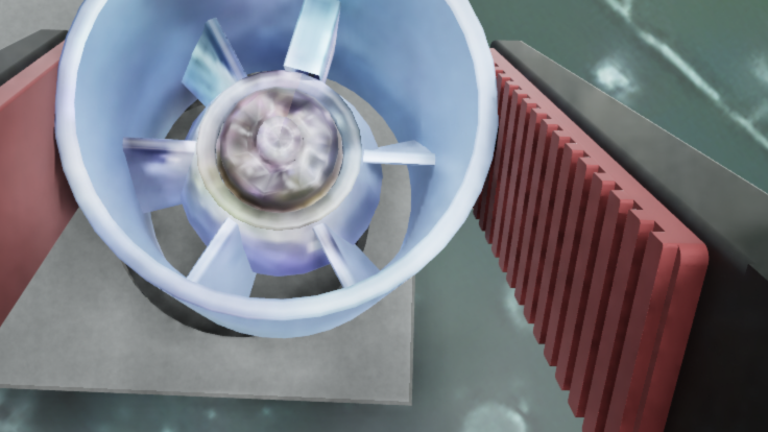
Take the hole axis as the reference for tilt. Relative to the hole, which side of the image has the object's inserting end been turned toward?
Right
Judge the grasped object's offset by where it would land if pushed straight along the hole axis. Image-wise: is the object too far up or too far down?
Too far down
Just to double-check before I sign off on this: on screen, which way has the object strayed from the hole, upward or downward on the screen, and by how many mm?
Downward, 3.4 mm
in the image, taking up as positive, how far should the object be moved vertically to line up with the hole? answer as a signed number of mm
+3.4 mm
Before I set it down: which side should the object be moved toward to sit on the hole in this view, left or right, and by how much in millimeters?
Left, 6.7 millimeters
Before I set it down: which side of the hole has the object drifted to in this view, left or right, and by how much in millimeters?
Right, 6.7 millimeters
